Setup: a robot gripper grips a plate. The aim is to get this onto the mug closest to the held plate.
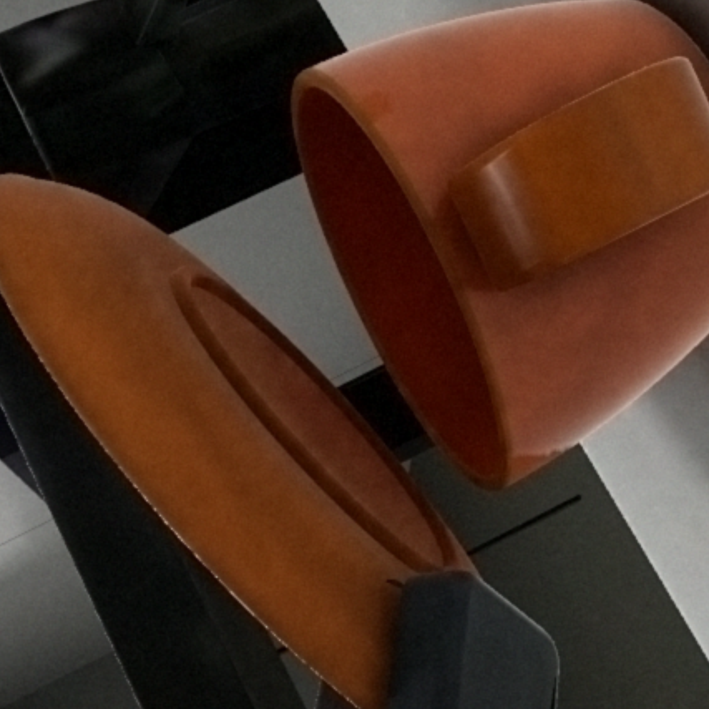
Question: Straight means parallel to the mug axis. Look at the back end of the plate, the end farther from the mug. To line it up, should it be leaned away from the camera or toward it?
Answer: Toward it
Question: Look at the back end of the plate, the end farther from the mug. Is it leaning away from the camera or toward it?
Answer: Away
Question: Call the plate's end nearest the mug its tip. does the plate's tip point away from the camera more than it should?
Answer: no
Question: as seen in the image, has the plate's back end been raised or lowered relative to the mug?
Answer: it's been lowered.
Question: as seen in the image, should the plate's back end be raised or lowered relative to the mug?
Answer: it should be raised.
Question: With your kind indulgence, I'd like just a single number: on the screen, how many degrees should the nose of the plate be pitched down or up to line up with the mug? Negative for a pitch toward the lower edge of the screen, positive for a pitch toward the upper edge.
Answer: -16°
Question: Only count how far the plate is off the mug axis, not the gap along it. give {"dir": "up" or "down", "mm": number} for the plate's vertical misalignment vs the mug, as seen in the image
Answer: {"dir": "down", "mm": 10.8}
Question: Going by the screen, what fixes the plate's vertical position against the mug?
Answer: Bring it higher
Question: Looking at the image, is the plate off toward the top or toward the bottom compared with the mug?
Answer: It's off toward the bottom of the image.
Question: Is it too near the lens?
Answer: Yes
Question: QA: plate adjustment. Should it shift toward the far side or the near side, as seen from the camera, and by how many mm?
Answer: Far side, 3.0 mm
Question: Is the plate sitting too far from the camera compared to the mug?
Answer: No
